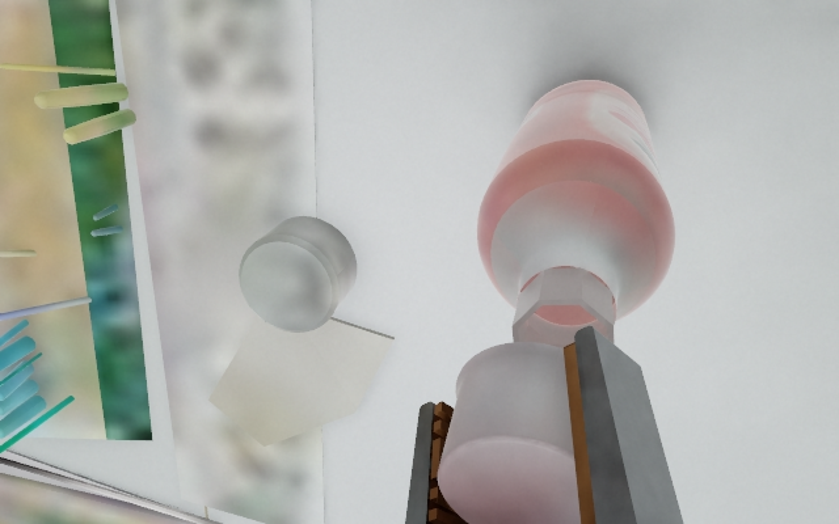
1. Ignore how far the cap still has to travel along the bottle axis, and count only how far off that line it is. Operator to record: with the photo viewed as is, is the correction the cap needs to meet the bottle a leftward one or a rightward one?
Rightward
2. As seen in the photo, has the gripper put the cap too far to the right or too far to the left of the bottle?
It has put it too far to the left.
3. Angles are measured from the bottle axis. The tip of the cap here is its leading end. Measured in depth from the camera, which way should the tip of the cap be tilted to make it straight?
Away from the camera
